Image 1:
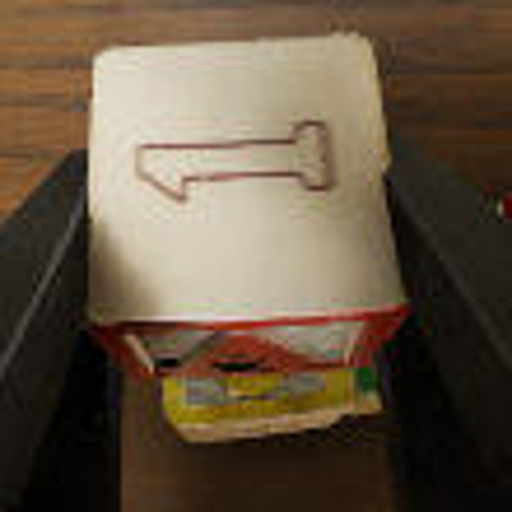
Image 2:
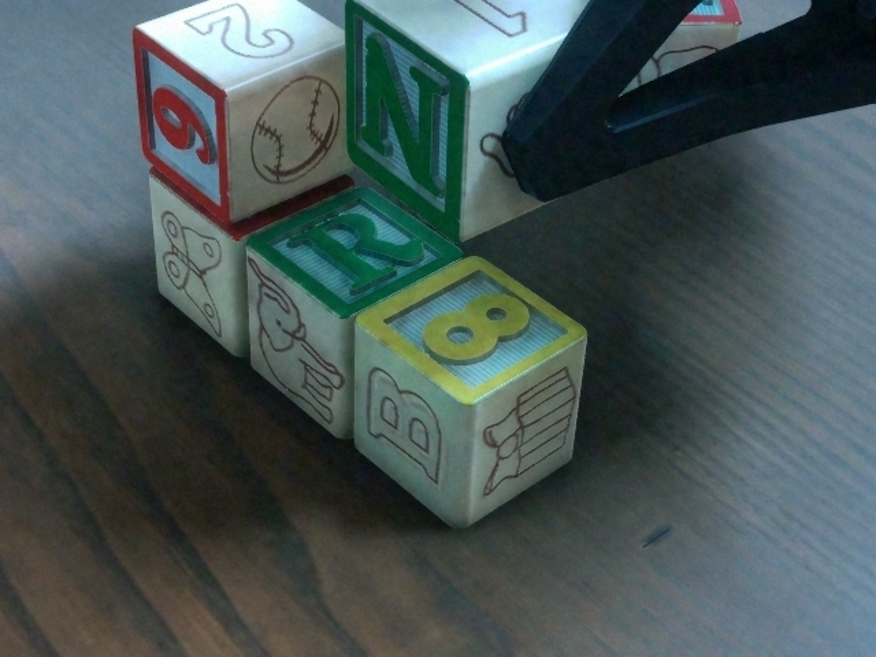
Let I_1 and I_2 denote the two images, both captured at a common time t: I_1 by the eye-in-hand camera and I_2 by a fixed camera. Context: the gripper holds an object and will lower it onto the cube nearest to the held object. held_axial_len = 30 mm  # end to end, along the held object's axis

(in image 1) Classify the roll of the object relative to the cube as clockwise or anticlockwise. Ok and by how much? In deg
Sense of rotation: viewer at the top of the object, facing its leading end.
clockwise, 4 degrees

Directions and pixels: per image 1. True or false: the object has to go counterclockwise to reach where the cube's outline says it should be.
True.

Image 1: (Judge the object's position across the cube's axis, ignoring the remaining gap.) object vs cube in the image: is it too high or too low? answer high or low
high

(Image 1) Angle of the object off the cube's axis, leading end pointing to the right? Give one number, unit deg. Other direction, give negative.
0

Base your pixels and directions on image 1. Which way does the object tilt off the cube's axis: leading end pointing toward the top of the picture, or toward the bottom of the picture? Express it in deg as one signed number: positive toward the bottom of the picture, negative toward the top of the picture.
+1

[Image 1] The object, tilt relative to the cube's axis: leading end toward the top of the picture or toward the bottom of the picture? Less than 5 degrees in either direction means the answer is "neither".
neither
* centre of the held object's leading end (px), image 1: (244, 263)
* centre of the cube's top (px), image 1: (251, 328)
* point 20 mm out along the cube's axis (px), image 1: (249, 299)
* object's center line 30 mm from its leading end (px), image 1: (239, 170)
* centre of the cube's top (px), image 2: (471, 324)
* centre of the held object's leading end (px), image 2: (475, 171)
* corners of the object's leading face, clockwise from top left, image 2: (345, 159), (490, 101), (606, 182), (459, 249)
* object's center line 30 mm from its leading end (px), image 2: (483, 3)
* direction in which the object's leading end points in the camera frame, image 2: [-0.03, 0.76, 0.64]
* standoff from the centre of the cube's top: 32.8 mm
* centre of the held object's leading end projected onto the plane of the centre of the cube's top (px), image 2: (465, 329)
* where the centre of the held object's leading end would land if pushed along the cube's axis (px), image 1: (248, 319)

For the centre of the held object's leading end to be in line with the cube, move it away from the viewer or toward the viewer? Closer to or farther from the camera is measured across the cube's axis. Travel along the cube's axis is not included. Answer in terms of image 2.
away

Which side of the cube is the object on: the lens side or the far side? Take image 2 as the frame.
the lens side
